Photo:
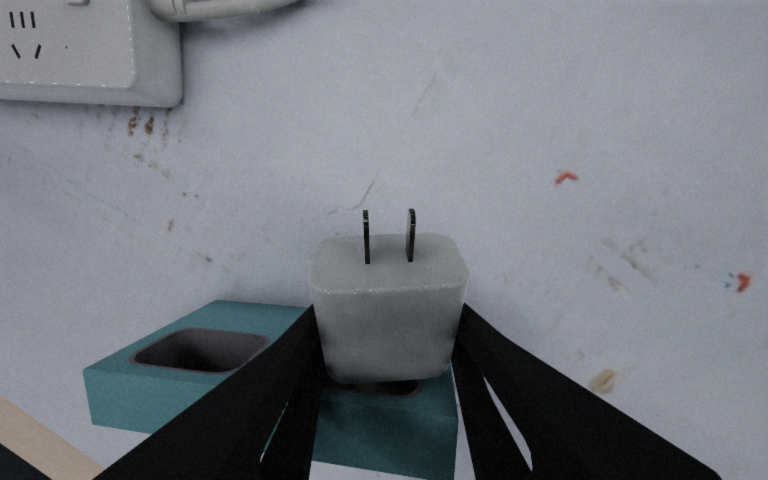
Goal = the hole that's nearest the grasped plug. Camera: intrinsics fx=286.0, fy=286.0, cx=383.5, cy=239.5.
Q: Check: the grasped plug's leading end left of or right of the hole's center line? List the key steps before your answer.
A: Leading end at [387, 350], hole at [359, 365]
Gap along the axis ≈ 7.1 mm
Pushed straight in, it lands at [386, 366]
Its miss has a component of 27.2 px right
Scale that way ≈ 2.42 px/mm
Offset = 27.2 / 2.42 = 11.2 mm
Answer: right
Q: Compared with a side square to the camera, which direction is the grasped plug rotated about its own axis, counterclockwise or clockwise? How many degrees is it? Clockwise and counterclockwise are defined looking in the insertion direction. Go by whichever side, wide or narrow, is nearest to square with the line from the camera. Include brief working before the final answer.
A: Across its leading end, its midline runs from [329, 354] to [443, 347]
Square to the camera, that would run from [329, 349] to [444, 351]
So it's rolled about 5° counterclockwise
Answer: 5 degrees counterclockwise
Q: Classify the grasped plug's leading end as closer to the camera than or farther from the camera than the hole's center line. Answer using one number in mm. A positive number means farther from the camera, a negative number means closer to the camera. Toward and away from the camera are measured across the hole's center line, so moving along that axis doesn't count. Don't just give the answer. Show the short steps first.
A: Leading end at [387, 350], hole at [359, 365]
Gap along the axis ≈ 7.1 mm
Pushed straight in, it lands at [386, 366]
Its miss has a component of 1.2 px closer to the camera
Scale that way ≈ 1.49 px/mm
Offset = 1.2 / 1.49 = 0.8 mm
Answer: -0.8
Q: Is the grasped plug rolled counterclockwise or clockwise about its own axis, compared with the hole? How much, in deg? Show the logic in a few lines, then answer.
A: Across its leading end, its midline runs from [329, 354] to [443, 347]
Matched to the hole, that would run from [331, 343] to [445, 358]
So it's rolled about 13° counterclockwise
Answer: 13 degrees counterclockwise
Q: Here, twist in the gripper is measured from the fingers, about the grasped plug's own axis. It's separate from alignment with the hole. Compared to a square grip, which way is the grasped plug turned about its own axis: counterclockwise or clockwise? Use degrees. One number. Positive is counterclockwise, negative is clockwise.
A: 3
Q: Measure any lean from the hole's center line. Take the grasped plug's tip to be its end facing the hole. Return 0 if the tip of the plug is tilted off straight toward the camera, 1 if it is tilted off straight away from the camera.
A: 1
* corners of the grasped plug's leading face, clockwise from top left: [331, 326], [436, 320], [452, 379], [325, 387]
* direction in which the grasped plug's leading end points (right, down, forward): [0.00, 0.82, 0.57]
